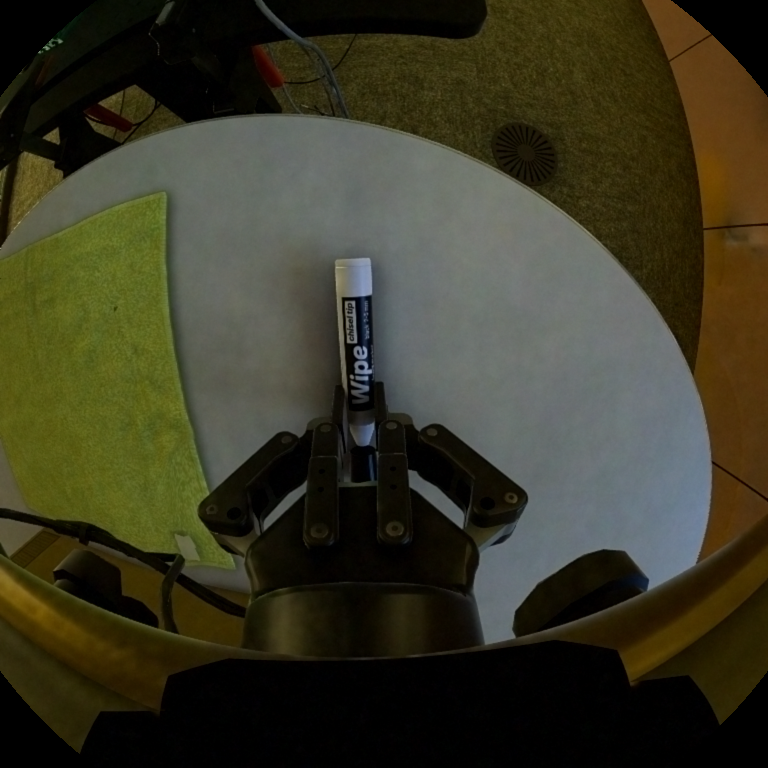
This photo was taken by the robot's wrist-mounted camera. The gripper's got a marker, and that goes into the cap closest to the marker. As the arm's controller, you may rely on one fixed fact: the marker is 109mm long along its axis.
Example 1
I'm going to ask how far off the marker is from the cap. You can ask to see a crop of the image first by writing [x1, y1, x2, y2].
[320, 360, 440, 480]
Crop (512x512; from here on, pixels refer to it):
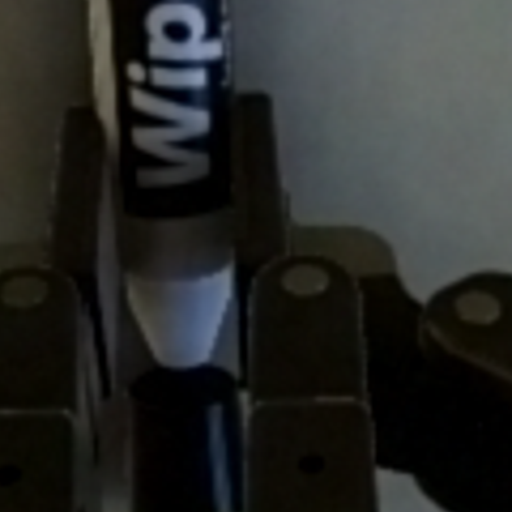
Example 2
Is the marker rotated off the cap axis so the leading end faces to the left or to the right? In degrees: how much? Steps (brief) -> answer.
Leading end at (182, 353)
30 mm back along its center line: (170, 165)
If it were straight, that would be at (168, 156)
The difference has a component of 1.7 px to the right
At about 7.3 px/mm, that's 1.7 / 7.3 = 0.2 mm
Its back end leans asin(0.2 / 30) = 0° that way
Answer: 0°
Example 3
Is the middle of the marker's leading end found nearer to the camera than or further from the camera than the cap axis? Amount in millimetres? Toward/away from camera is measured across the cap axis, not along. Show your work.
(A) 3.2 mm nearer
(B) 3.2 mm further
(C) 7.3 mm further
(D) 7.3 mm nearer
Leading end at (182, 353), cap at (182, 385)
Gap along the axis ≈ 3.7 mm
Pushed straight in, it lands at (184, 376)
Its miss has a component of 9.5 px further from the camera
Scale that way ≈ 3.01 px/mm
Offset = 9.5 / 3.01 = 3.2 mm
Answer: B
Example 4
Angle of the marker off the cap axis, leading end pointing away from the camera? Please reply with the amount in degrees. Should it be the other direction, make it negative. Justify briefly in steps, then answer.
If it were straight, the marker would be seen about 65° from end-on
It's seen about 58° from end-on
Its back end leans 65 - 58 = 7° nearer to the camera, so its leading end points further from the camera
Answer: 7
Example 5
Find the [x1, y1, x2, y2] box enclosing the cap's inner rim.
[131, 364, 233, 409]
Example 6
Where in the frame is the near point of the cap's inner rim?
(184, 409)
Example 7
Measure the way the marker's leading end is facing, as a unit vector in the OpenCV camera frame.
[0.03, 0.93, 0.37]
